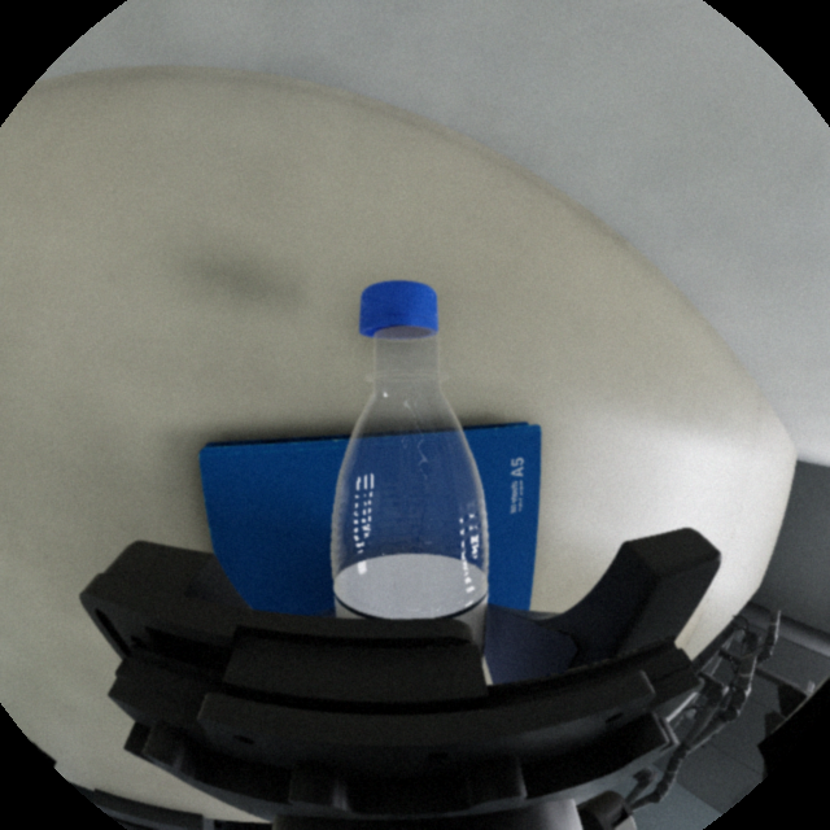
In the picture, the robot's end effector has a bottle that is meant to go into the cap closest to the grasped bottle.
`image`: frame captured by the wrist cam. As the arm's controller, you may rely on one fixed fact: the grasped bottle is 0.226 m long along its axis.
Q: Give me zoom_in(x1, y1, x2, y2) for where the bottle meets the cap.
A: zoom_in(200, 280, 510, 590)
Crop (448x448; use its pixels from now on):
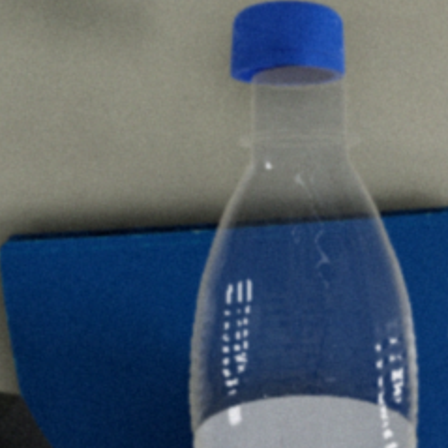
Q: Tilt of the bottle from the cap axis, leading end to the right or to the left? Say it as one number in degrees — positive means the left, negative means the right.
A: 1
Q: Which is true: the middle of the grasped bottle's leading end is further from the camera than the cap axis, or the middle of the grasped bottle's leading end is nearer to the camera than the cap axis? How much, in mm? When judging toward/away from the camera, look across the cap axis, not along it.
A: Hard to tell from this view: probably between 9 mm nearer and 3 mm further. A closer look or another angle would help.
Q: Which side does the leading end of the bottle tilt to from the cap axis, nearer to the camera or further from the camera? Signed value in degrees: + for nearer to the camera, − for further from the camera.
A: -4
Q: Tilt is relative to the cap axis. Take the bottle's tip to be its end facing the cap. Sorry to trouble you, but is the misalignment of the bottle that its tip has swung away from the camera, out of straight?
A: Yes
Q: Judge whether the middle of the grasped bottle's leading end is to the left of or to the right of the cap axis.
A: right
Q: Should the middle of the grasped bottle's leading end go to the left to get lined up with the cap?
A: yes
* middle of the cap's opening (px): (287, 75)
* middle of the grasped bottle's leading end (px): (298, 79)
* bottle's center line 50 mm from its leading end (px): (301, 266)
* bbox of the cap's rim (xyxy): [240, 66, 334, 83]
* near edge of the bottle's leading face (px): (299, 65)
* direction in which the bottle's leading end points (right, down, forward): [-0.02, -1.00, 0.03]
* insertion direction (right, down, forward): [0.00, -1.00, -0.05]
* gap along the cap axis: 1 mm
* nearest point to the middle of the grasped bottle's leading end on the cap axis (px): (287, 81)
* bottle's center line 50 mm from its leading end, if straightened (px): (299, 264)
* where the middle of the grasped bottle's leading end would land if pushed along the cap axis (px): (298, 73)
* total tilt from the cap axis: 4 deg
